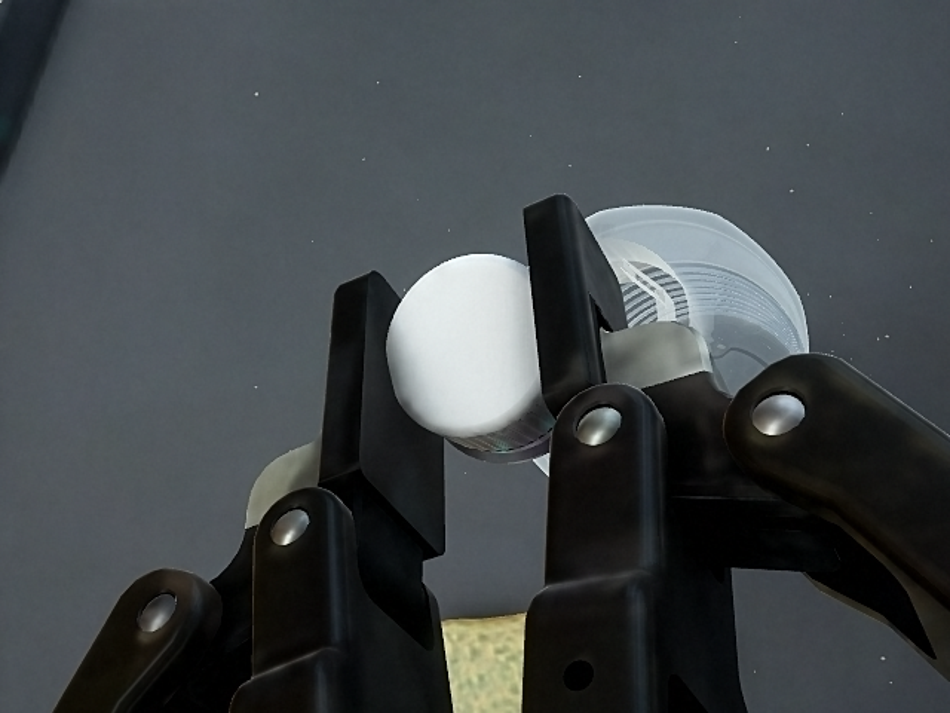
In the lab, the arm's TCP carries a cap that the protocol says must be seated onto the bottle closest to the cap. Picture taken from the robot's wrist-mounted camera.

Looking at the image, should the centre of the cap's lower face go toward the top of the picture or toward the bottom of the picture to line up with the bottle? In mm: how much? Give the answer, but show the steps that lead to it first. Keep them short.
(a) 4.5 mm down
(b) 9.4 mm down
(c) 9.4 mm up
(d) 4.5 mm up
Leading end at (511, 371), bottle at (603, 322)
Gap along the axis ≈ 17.8 mm
Pushed straight on, it lands at (541, 383)
Its miss has a component of 58.2 px toward the bottom of the picture
Scale that way ≈ 6.21 px/mm
Offset = 58.2 / 6.21 = 9.4 mm
So: c
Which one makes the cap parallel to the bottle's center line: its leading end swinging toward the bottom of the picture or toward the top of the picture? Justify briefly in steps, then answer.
Leading end at (511, 371)
10 mm back along its center line: (485, 354)
If it were straight, that would be at (492, 363)
The difference has a component of 9.3 px toward the top of the picture
At about 7.21 px/mm, that's 9.3 / 7.21 = 1.3 mm
Its tail end leans asin(1.3 / 10) = 7° that way, so its leading end points toward the bottom of the picture
So: up
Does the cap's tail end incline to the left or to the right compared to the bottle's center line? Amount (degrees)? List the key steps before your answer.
Leading end at (511, 371)
10 mm back along its center line: (485, 354)
If it were straight, that would be at (492, 363)
The difference has a component of 7.0 px to the left
At about 6.97 px/mm, that's 7.0 / 6.97 = 1.0 mm
Its tail end leans asin(1.0 / 10) = 6° that way, so its leading end points to the right
So: left, 6°
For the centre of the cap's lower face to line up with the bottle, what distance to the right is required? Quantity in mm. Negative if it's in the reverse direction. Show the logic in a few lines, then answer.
Leading end at (511, 371), bottle at (603, 322)
Gap along the axis ≈ 17.8 mm
Pushed straight on, it lands at (541, 383)
Its miss has a component of 62.3 px to the left
Scale that way ≈ 6.14 px/mm
Offset = 62.3 / 6.14 = 10.1 mm
So: 10.1
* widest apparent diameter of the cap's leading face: 189 px
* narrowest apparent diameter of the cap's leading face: 169 px
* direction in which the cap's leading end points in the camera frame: [0.39, 0.25, 0.89]
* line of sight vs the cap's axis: 26°
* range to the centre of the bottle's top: 18.1 cm
